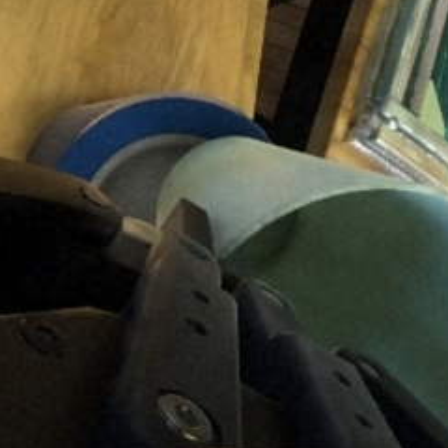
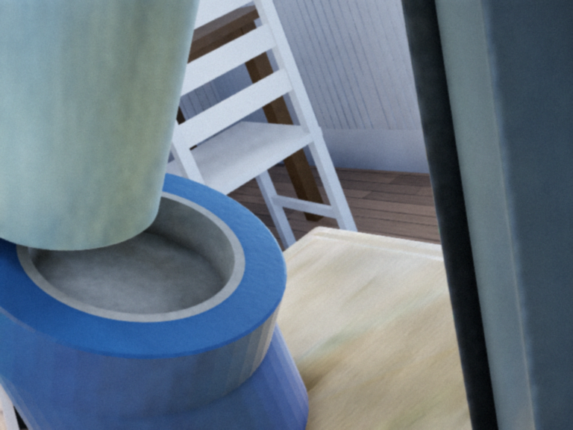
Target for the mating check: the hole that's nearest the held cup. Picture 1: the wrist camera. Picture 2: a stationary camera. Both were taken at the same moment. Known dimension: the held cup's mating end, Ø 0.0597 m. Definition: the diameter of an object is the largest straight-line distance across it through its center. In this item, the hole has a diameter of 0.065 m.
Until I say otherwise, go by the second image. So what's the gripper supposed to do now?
Swing the held cup's tail end 5 deg right and 7 deg to the near side, pivoting on its leading end. Shift the held cup 21.6 mm right and 7.8 mm to the near side. Then guide it straight in.
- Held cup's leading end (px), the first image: (229, 207)
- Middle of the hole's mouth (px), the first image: (173, 225)
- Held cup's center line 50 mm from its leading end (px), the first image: (263, 254)
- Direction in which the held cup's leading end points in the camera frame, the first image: [-0.26, -0.12, 0.96]
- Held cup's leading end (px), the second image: (69, 208)
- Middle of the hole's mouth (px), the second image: (134, 246)
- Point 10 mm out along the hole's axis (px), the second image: (138, 220)
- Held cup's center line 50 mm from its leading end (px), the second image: (68, 54)
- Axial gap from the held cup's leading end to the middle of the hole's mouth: 6.5 mm
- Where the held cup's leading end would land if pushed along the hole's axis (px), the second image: (67, 225)
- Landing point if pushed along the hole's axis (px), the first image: (228, 203)

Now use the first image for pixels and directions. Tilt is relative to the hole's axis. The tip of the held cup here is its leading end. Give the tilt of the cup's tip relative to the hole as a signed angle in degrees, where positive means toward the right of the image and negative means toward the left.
-8°

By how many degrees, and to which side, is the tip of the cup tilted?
8° to the left
